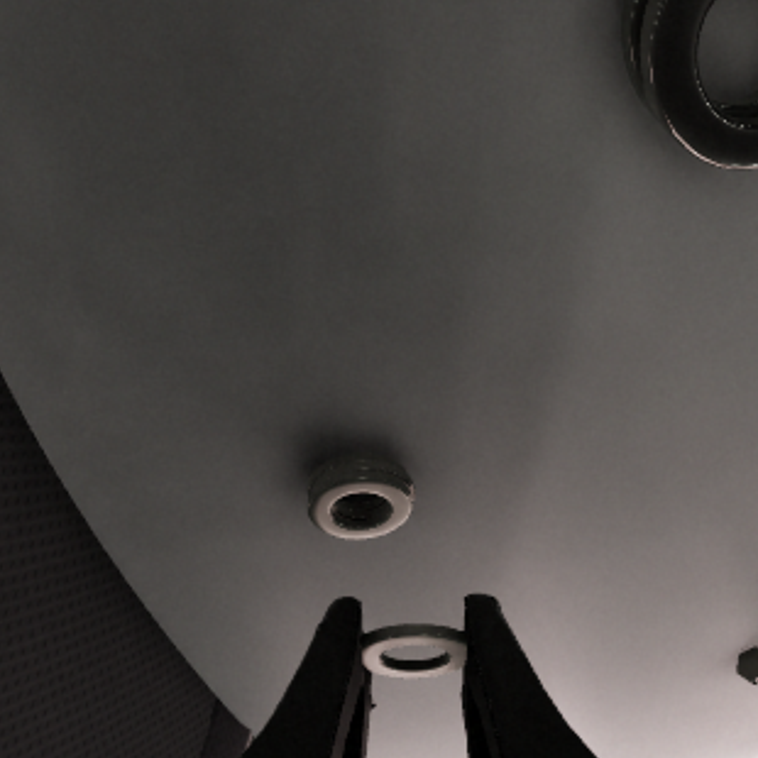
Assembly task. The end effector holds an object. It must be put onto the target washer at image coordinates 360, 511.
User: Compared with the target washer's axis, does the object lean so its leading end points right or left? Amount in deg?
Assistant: right, 6°
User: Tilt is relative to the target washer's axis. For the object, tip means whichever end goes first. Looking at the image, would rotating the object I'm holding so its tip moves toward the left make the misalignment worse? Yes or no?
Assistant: No
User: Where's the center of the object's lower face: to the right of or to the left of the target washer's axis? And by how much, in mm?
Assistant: right, 6.2 mm
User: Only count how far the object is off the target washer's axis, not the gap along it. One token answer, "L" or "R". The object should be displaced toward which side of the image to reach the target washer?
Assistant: L
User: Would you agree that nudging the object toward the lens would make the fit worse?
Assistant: No
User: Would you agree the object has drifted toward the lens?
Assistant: No
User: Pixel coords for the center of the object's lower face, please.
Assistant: (414, 648)
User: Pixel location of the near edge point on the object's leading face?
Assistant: (412, 623)
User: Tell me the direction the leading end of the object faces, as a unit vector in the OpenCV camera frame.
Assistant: [-0.02, -0.61, 0.79]
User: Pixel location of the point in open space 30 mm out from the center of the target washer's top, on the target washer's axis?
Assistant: (376, 661)
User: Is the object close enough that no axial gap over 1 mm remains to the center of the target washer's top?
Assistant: no
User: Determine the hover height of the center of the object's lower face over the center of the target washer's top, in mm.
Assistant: 27.5 mm
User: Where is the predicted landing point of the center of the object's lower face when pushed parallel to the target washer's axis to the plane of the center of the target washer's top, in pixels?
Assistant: (394, 514)
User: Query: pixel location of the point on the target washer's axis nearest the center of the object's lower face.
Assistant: (374, 647)
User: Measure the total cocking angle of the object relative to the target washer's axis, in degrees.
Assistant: 6°
